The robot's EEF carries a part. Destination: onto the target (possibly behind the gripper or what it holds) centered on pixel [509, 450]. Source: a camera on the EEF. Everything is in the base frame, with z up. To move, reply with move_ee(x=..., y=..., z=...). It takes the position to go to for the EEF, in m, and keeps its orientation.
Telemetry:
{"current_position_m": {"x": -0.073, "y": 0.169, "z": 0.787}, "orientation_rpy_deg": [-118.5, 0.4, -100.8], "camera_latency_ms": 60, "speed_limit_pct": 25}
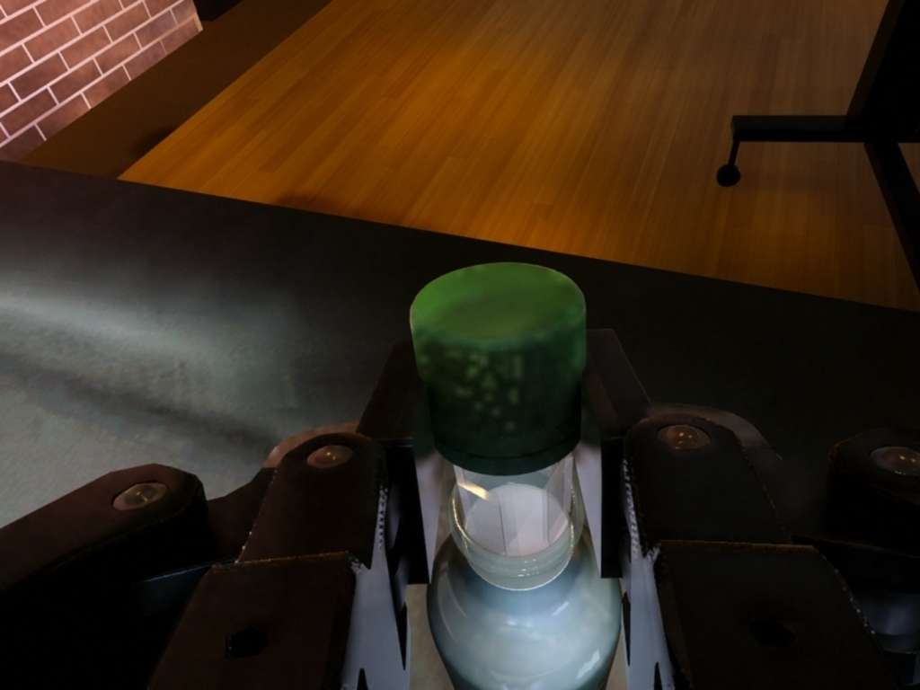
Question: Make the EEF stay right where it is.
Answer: move_ee(x=-0.073, y=0.169, z=0.787)
